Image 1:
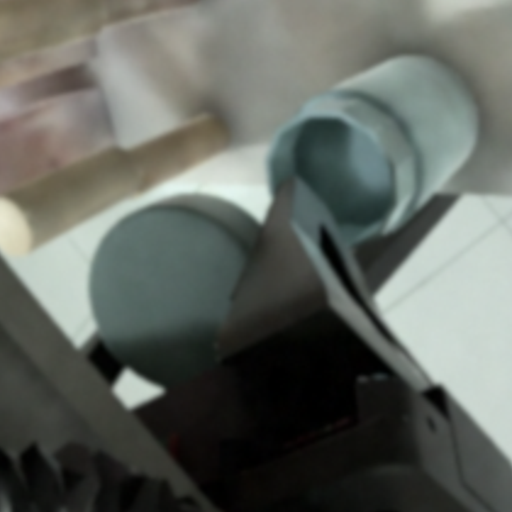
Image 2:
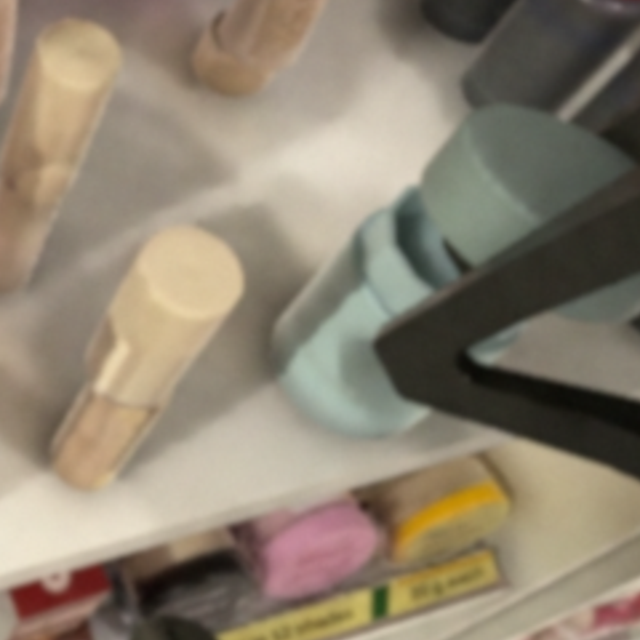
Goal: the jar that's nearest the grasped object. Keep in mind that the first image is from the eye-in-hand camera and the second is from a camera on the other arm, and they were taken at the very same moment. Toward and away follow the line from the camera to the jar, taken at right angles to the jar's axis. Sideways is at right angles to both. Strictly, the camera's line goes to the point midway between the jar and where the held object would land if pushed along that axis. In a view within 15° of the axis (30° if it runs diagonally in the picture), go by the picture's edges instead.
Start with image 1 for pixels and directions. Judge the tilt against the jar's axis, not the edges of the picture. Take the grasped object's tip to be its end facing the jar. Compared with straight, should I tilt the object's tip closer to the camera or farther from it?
Closer to the camera.
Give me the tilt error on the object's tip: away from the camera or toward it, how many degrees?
Away from the camera, 16°
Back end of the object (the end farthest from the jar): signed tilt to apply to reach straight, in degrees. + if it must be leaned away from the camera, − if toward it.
16°
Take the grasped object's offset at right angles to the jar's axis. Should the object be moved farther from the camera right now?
No
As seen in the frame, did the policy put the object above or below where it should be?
Below
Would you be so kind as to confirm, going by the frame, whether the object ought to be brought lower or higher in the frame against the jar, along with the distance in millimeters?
Higher, 2 mm
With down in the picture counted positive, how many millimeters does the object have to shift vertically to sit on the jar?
-2 mm
